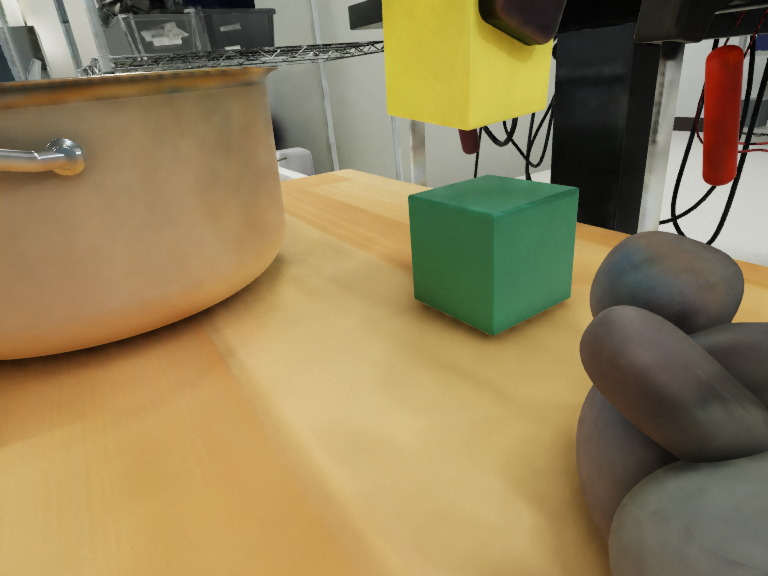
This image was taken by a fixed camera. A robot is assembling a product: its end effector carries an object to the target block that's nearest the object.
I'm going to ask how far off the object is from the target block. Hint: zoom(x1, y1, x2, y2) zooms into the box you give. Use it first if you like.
zoom(340, 0, 650, 310)
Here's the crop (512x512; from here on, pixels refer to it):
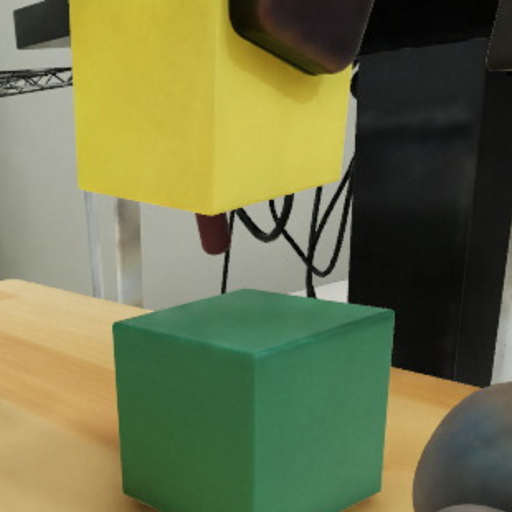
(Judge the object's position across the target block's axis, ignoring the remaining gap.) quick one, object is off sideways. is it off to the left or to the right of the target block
to the left
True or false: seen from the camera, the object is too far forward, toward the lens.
False
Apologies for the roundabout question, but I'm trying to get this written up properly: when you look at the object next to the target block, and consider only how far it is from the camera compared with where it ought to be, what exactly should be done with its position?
Move it closer to the camera
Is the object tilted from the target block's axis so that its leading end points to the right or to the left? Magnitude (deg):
left, 2.6 degrees
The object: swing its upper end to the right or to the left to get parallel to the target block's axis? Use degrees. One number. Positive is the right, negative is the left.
-2.6
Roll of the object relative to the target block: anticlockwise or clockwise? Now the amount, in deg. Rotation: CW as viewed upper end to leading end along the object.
anticlockwise, 2.2 degrees
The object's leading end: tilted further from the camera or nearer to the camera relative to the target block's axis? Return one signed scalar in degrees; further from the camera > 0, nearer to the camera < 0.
+6.3
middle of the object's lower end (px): [206, 185]
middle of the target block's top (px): [249, 315]
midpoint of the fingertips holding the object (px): [203, 58]
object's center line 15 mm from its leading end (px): [209, 79]
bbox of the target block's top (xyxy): [108, 286, 398, 355]
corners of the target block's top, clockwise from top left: [108, 321], [244, 286], [398, 308], [255, 355]
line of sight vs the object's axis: 78.6 degrees
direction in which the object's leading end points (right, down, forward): [0.05, 0.86, 0.51]
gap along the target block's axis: 17 mm
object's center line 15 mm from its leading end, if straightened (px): [204, 79]
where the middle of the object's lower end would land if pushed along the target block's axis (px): [208, 296]
